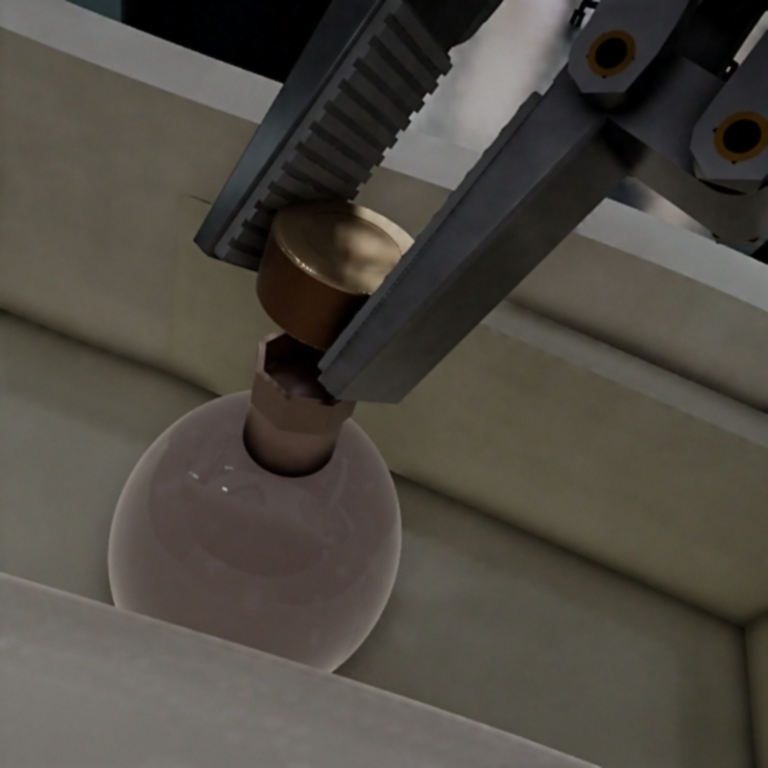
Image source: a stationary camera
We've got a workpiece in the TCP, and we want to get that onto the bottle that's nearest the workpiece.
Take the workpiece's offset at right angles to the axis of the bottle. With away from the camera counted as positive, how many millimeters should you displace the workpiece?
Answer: 1 mm

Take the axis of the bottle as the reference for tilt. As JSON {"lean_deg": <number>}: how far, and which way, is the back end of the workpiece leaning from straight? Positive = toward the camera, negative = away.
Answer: {"lean_deg": -5}

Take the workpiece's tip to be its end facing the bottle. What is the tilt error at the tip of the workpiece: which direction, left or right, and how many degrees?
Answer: Left, 4°

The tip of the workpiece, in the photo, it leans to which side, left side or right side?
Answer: left

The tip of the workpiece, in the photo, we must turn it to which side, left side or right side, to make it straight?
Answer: right
